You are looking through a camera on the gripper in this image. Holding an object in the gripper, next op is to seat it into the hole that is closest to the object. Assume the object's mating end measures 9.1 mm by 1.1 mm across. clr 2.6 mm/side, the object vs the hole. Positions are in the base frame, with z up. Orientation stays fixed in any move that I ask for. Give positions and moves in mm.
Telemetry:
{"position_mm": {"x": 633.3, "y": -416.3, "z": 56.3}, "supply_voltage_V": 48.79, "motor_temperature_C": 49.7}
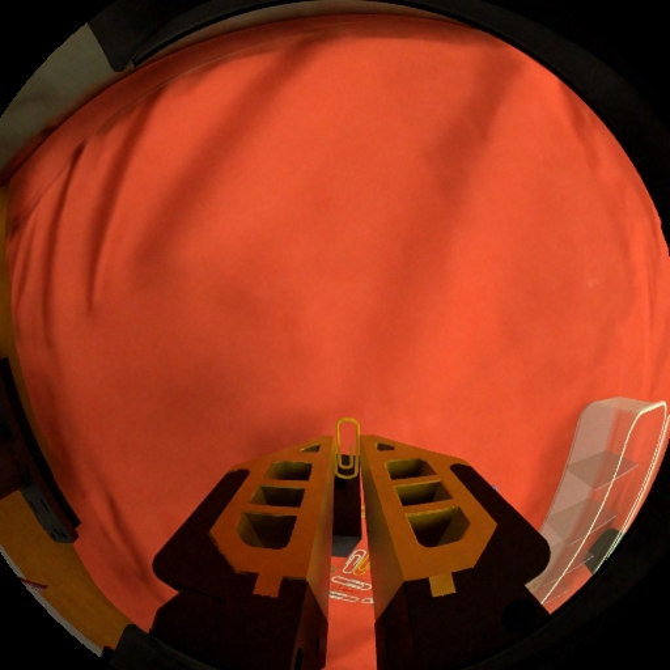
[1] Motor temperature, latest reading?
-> 49.7 C
